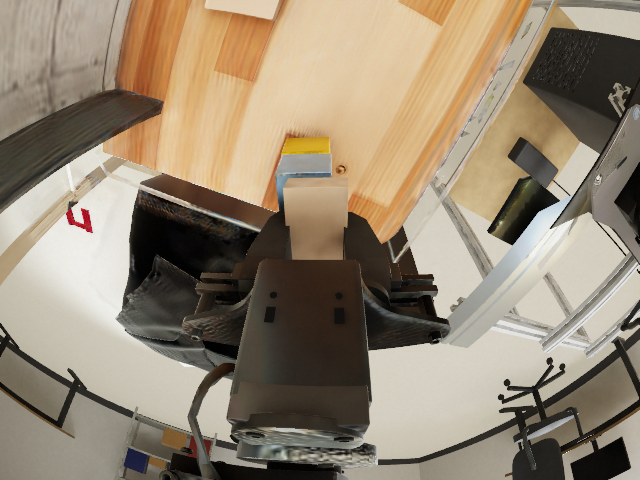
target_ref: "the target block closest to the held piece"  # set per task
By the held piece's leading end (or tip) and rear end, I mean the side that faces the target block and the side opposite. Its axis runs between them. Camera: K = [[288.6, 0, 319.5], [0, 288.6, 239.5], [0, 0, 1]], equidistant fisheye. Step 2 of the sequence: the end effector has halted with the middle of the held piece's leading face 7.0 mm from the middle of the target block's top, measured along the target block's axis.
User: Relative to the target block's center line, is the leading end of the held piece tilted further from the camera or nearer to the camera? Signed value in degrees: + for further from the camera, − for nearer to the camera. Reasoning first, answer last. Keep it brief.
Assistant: If it were straight, the held piece would be seen about 36° from end-on
It's seen about 28° from end-on
Its rear end leans 36 - 28 = 8° nearer to the camera, so its leading end points further from the camera
=> 8
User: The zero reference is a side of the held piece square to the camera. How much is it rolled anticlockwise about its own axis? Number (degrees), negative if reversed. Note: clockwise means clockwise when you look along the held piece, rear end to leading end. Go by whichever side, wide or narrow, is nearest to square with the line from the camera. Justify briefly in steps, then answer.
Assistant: Across its leading end, its midline runs from (291, 231) to (346, 231)
Square to the camera, that would run from (291, 229) to (346, 234)
So it's rolled about 5° anticlockwise
=> 5
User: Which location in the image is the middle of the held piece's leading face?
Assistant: (319, 231)
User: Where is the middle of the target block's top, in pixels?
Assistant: (306, 223)
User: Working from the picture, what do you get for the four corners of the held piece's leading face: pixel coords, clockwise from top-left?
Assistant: (288, 177), (348, 177), (344, 277), (295, 276)
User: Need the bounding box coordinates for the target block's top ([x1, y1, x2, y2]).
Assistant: [273, 172, 333, 264]
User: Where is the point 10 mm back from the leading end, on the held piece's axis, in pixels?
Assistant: (318, 241)
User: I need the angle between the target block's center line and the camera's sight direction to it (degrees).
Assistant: 35
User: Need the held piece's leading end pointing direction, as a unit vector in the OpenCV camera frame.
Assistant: [0.04, -0.50, 0.87]
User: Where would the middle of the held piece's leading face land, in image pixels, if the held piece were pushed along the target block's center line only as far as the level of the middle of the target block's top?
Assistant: (319, 224)
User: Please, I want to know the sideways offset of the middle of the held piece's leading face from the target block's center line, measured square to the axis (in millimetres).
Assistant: 7.3
